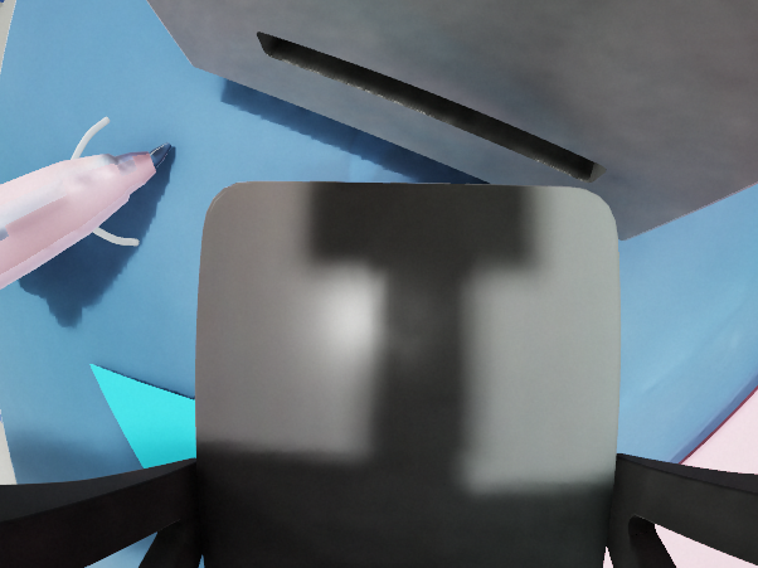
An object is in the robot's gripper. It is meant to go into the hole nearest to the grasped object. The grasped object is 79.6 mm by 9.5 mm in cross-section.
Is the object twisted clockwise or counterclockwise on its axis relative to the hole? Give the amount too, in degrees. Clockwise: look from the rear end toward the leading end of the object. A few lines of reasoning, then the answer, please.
Across its leading end, its midline runs from [231, 184] to [590, 191]
Matched to the hole, that would run from [231, 183] to [590, 191]
So it's rolled about 0°
So: 0°

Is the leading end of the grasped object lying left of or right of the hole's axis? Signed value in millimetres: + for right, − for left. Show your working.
Leading end at [412, 186], hole at [424, 102]
Gap along the axis ≈ 19.1 mm
Pushed straight in, it lands at [448, 104]
Its miss has a component of 23.3 px right
Scale that way ≈ 4.83 px/mm
Offset = 23.3 / 4.83 = 4.8 mm
So: 4.8

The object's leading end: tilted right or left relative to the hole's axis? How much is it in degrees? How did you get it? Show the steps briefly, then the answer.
Leading end at [412, 186]
50 mm back along its center line: [407, 451]
If it were straight, that would be at [304, 430]
The difference has a component of 102.6 px right
At about 5.43 px/mm, that's 102.6 / 5.43 = 18.9 mm
Its rear end leans asin(18.9 / 50) = 22° that way, so its leading end points left
So: Left, 22°

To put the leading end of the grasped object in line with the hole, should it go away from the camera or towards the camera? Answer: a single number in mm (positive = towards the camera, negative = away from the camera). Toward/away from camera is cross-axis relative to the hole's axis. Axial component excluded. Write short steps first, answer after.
Leading end at [412, 186], hole at [424, 102]
Gap along the axis ≈ 19.1 mm
Pushed straight in, it lands at [448, 104]
Its miss has a component of 8.5 px towards the camera
Scale that way ≈ 2.11 px/mm
Offset = 8.5 / 2.11 = 4.0 mm
So: -4.0
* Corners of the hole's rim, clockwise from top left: [254, 29], [609, 169], [589, 184], [265, 55]
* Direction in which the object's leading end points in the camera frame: [0.02, -0.97, 0.22]
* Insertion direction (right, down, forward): [0.40, -0.89, 0.23]
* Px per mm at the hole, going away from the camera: 2.0
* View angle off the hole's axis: 64°
